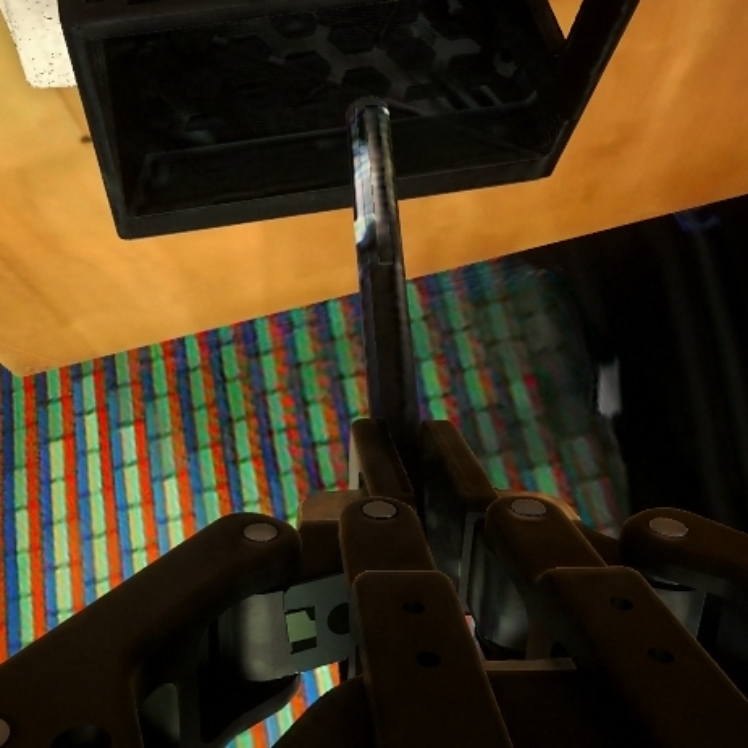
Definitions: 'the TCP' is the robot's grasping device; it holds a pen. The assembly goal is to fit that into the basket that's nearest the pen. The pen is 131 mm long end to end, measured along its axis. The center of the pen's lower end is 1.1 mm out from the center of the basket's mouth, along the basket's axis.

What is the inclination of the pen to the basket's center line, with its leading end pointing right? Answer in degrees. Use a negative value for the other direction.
8.7

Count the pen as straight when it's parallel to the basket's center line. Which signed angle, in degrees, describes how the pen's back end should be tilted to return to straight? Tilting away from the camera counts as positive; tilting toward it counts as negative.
+2.9°
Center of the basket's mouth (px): (353, 107)
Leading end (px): (366, 108)
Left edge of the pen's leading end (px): (346, 113)
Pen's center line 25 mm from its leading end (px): (374, 188)
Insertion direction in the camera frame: [-0.18, -0.90, 0.40]
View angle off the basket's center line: 49.7 deg
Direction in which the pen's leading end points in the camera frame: [-0.02, -0.91, 0.41]
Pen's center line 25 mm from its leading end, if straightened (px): (390, 187)
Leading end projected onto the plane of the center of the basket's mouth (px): (365, 104)
